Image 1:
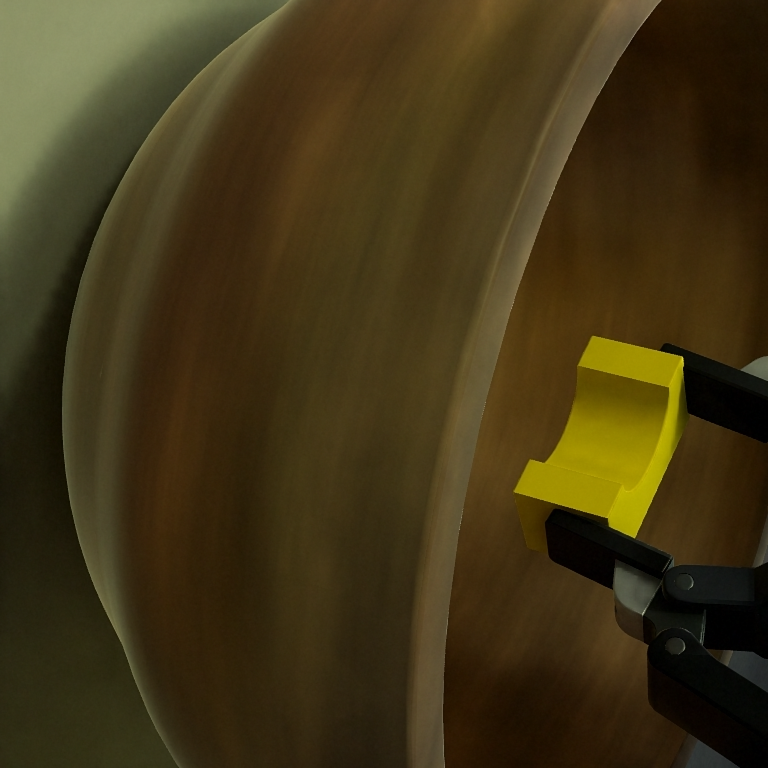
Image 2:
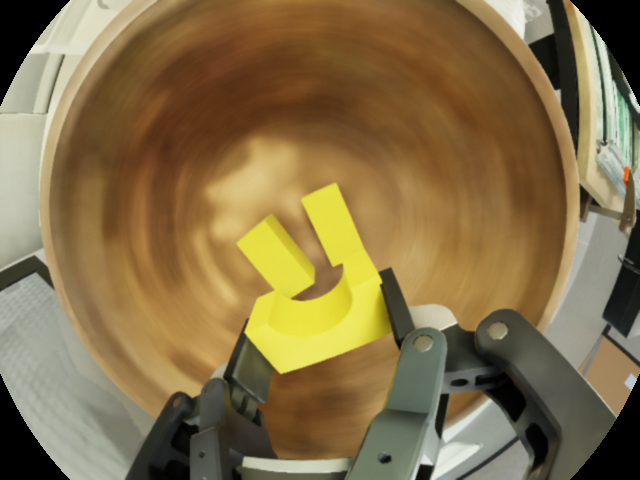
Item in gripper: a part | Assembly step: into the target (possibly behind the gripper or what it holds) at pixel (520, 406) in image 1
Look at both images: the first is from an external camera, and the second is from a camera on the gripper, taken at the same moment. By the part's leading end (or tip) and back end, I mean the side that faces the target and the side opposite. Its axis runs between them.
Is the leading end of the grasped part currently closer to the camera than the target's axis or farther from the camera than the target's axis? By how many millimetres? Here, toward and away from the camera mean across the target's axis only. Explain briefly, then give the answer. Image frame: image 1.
Image 1: leading end at [559, 440], target at [520, 406]
Image 2: leading end at [321, 297], target at [296, 264]
Let g be the gap along the axis, d the offset away from image 1's camera, and s the offset downward in image 1
s ≈ 6.9 mm
In image 1 it looks 13.7 mm out along the axis: 0.93 g + 0.37 d = 13.7
In image 2 it looks 16.0 mm across the axis (right is positive): 0.96 d - 0.29 s = 16.0
Solving: g = 7.3 mm, d = 18.8 mm
Answer: Farther, 18.8 mm

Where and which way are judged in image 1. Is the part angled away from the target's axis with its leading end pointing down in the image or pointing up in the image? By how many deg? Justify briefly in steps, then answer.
Leading end at [559, 440]
20 mm back along its center line: [621, 457]
If it were straight, that would be at [621, 456]
The difference has a component of 0.5 px down in the image
At about 3.41 px/mm, that's 0.5 / 3.41 = 0.1 mm
Its back end leans asin(0.1 / 20) = 0° that way
Answer: 0°

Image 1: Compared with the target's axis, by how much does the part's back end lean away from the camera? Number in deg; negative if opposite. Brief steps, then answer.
Leading end at [559, 440]
20 mm back along its center line: [621, 457]
If it were straight, that would be at [621, 456]
The difference has a component of 0.5 px farther from the camera
At about 1.08 px/mm, that's 0.5 / 1.08 = 0.5 mm
Its back end leans asin(0.5 / 20) = 1° that way, so its leading end points closer to the camera
Answer: 1
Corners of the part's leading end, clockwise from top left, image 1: [591, 335], [601, 394], [526, 547], [512, 491]
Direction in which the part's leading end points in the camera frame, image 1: [-0.88, -0.23, 0.42]
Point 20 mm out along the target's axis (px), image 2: [292, 282]
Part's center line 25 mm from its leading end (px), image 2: [323, 327]
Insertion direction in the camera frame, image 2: [-0.01, -0.29, 0.96]
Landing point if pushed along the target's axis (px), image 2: [321, 290]
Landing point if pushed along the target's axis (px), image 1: [537, 435]

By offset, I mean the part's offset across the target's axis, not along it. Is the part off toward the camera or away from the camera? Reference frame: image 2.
away from the camera

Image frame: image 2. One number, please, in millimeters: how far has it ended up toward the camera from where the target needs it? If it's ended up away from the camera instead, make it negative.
-14.2 mm
